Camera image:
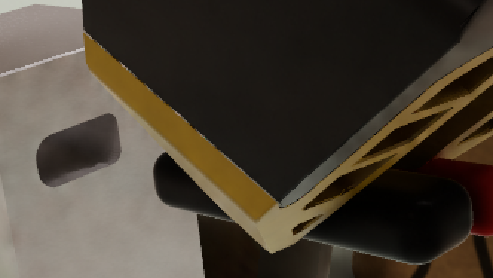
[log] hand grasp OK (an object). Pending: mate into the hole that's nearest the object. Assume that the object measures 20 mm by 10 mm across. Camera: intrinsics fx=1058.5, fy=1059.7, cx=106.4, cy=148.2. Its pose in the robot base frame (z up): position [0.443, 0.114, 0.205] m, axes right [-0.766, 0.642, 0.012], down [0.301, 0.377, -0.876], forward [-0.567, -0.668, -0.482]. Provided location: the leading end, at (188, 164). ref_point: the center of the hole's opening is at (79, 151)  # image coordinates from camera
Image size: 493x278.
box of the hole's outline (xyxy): [36, 113, 120, 187]
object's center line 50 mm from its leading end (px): (442, 212)
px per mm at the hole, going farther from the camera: 4.0
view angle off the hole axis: 39 degrees
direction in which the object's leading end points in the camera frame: [-0.64, -0.12, 0.76]
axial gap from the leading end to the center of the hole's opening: 31.7 mm
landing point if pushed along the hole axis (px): (76, 136)
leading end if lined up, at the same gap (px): (190, 181)

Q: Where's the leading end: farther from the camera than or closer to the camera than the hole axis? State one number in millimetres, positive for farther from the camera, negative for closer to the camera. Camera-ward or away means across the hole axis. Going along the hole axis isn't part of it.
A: -1.6

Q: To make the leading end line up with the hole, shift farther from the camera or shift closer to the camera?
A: farther

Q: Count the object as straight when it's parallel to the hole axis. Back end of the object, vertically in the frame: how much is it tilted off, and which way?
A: 3°, up

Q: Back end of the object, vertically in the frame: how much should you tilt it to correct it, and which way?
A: 3°, down

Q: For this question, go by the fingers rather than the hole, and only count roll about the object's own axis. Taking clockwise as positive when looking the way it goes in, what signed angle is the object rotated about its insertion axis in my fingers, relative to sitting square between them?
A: -2°

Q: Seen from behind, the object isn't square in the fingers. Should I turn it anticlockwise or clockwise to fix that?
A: clockwise

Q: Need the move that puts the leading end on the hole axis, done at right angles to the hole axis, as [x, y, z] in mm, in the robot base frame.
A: [-0.1, 0.7, -3.1]

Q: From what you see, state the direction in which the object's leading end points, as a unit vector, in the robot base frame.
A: [0.02, -0.96, -0.27]

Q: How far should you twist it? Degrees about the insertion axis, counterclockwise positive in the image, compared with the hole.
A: +2

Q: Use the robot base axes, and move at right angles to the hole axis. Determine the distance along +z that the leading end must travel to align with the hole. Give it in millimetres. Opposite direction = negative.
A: -3.1
